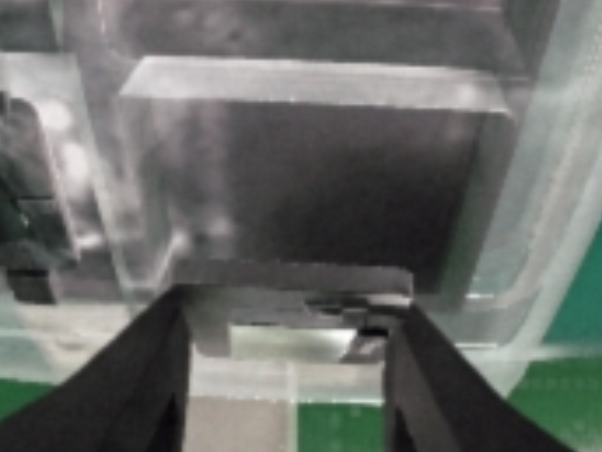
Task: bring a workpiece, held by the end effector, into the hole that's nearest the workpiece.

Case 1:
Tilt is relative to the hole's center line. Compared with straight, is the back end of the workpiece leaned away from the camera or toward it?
Away from the camera
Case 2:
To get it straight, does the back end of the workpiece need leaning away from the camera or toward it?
Toward the camera
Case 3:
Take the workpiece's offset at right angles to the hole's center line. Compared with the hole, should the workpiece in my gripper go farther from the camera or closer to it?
It should go closer to the camera.
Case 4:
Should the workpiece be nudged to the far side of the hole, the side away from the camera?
No
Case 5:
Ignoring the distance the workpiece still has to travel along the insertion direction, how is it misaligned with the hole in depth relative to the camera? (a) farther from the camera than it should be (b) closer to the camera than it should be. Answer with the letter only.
a
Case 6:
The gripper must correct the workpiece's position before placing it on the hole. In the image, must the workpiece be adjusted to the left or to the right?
To the right
